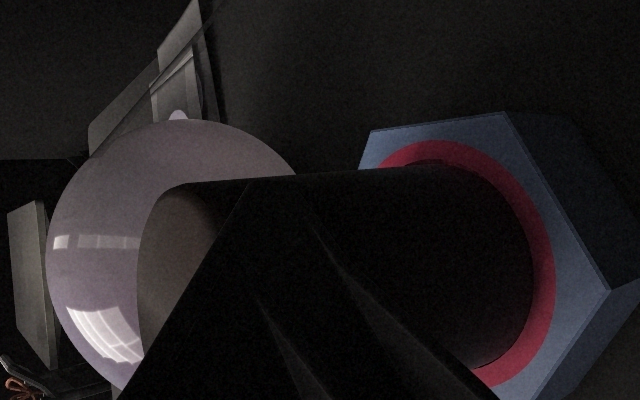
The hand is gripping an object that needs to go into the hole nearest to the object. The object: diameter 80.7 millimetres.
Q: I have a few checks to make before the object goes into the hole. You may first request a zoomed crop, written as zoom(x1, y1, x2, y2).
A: zoom(270, 30, 640, 400)
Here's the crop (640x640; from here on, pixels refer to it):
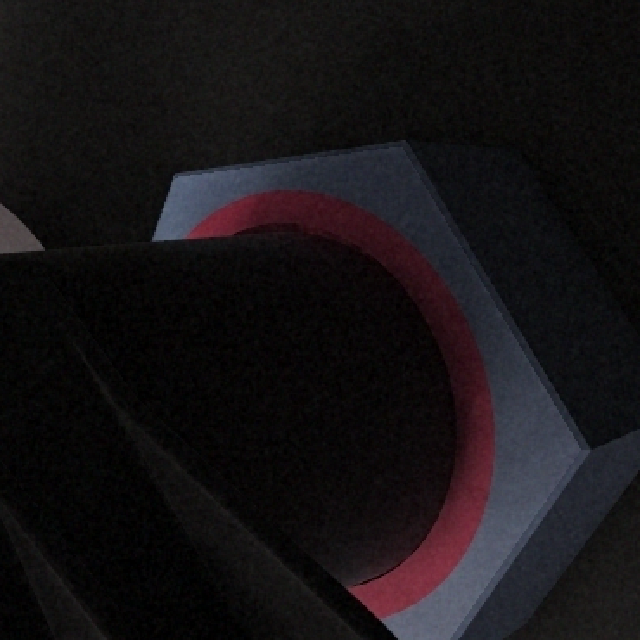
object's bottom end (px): (289, 405)
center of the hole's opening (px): (280, 404)
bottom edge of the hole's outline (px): (330, 589)
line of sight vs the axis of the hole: 40 degrees
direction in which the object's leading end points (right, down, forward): [0.78, -0.05, 0.62]
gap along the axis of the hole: 1.7 mm
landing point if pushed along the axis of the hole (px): (293, 404)
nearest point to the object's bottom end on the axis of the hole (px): (276, 405)
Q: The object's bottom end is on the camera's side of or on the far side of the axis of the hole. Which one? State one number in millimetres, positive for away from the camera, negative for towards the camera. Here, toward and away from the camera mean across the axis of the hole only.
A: -3.8
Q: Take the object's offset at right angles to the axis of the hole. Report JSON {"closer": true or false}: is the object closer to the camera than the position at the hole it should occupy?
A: {"closer": true}
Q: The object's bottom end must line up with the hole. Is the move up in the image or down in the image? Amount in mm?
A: 0.8 mm up
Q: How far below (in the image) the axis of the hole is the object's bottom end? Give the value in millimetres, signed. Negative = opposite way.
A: 0.8
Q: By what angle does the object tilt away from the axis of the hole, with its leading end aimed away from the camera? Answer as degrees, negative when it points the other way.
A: 1
